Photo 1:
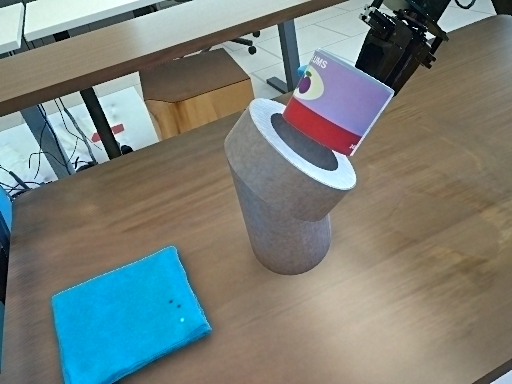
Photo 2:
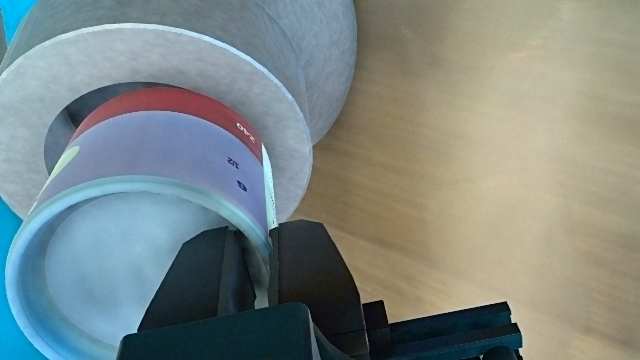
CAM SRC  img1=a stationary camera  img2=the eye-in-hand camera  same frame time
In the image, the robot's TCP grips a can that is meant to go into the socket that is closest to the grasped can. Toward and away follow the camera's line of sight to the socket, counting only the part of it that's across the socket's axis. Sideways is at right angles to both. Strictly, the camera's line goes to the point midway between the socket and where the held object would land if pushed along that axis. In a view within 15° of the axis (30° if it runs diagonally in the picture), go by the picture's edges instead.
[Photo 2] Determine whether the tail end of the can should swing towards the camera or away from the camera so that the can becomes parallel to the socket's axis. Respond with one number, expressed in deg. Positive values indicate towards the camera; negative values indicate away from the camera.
-12.3
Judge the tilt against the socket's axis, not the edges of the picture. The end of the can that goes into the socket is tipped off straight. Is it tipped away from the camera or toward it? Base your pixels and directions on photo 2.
away
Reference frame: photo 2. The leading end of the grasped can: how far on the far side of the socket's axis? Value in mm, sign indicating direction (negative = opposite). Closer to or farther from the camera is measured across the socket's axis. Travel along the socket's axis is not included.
-2.5
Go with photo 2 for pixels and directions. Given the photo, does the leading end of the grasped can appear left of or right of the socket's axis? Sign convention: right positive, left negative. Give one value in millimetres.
6.2
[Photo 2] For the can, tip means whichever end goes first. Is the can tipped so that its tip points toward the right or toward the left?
Its tip points toward the right.
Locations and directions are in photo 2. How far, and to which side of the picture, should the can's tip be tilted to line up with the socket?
3.4° to the left
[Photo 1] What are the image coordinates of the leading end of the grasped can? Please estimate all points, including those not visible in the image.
(317, 134)
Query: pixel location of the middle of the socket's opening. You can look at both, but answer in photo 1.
(305, 141)
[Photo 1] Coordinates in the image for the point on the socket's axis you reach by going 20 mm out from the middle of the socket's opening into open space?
(321, 121)
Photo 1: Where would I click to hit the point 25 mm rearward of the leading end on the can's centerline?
(334, 106)
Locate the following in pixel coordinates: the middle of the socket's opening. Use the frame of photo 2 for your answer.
(152, 166)
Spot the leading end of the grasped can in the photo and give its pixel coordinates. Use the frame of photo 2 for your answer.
(170, 180)
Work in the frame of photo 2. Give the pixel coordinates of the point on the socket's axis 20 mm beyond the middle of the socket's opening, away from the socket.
(146, 210)
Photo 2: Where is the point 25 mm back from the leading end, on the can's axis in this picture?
(161, 226)
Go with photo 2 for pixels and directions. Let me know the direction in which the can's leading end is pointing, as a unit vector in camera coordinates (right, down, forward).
[-0.08, -0.51, 0.86]
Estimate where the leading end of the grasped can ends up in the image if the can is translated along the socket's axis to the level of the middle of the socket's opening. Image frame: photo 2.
(172, 162)
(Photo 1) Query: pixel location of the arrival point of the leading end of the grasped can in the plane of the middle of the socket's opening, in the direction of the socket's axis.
(310, 142)
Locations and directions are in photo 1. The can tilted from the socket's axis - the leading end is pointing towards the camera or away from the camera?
Towards
